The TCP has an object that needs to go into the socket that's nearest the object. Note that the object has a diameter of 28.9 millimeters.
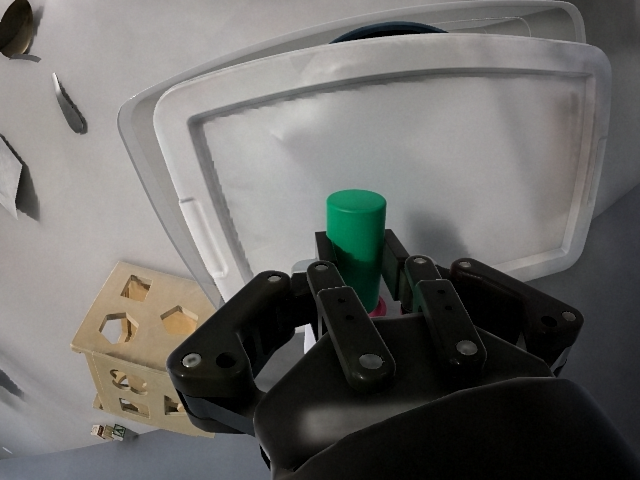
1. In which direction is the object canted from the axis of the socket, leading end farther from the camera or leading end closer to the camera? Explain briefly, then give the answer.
Leading end at [352, 301]
50 mm back along its center line: [355, 220]
If it were straight, that would be at [366, 224]
The difference has a component of 2.3 px farther from the camera
At about 0.99 px/mm, that's 2.3 / 0.99 = 2.3 mm
Its tail end leans asin(2.3 / 50) = 3° that way, so its leading end points closer to the camera
=> closer
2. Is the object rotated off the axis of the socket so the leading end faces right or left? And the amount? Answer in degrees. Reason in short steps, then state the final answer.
Leading end at [352, 301]
50 mm back along its center line: [355, 220]
If it were straight, that would be at [366, 224]
The difference has a component of 10.9 px left
At about 2.07 px/mm, that's 10.9 / 2.07 = 5.3 mm
Its tail end leans asin(5.3 / 50) = 6° that way, so its leading end points right
=> 6 degrees right
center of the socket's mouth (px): [355, 305]
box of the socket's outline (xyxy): [329, 288, 381, 324]
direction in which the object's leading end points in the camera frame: [0.02, 0.88, 0.48]
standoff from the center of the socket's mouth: 2.8 mm
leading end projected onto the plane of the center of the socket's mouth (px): [352, 304]
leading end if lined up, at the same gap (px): [356, 301]
